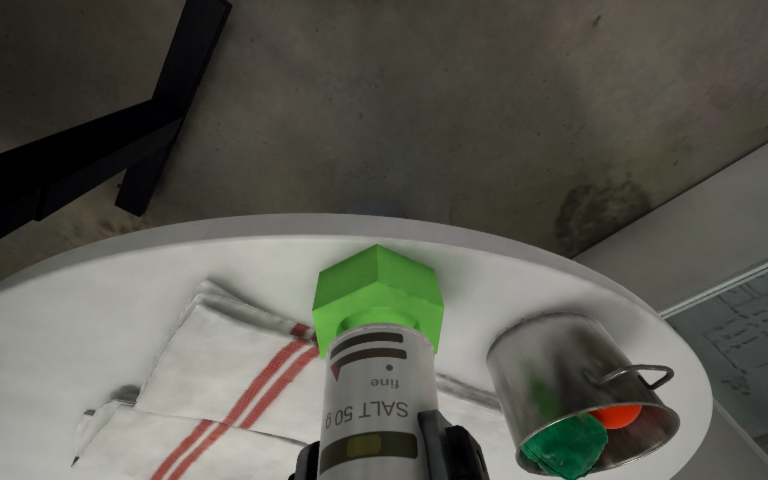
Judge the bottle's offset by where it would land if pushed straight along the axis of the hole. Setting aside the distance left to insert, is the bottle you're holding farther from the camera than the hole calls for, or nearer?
Nearer
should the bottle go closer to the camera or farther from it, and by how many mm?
farther from the camera, 27 mm
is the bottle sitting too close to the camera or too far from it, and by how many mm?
too close to the camera, 27 mm
